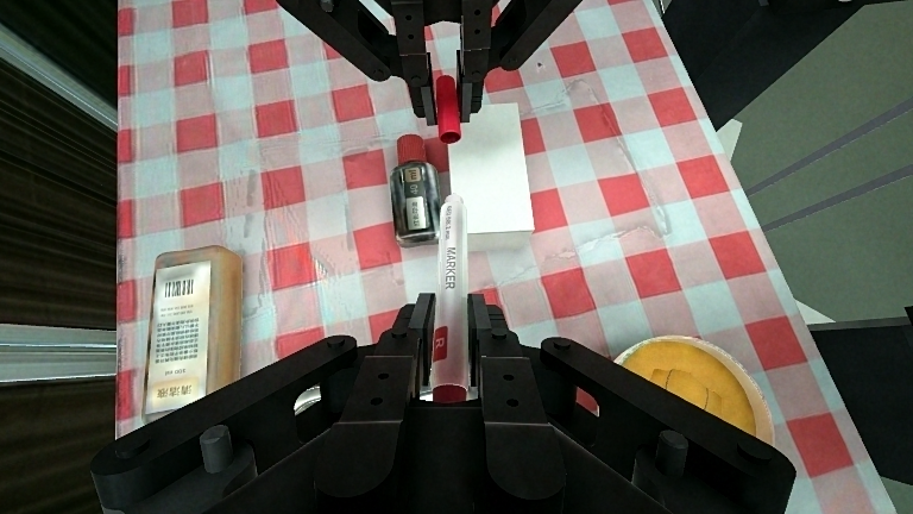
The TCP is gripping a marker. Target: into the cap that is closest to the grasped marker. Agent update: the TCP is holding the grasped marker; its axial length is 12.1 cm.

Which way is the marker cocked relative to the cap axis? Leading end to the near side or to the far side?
Far side
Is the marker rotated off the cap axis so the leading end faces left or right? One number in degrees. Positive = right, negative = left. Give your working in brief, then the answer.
Leading end at [454, 193]
50 mm back along its center line: [452, 259]
If it were straight, that would be at [461, 278]
The difference has a component of 7.0 px left
At about 1.93 px/mm, that's 7.0 / 1.93 = 3.6 mm
Its rear end leans asin(3.6 / 50) = 4° that way, so its leading end points right
So: 4
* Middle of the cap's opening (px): [450, 137]
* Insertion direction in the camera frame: [-0.08, -0.96, 0.25]
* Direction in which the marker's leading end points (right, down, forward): [0.01, -0.76, 0.65]
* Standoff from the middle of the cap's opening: 36.8 mm
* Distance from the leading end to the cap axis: 0.5 mm
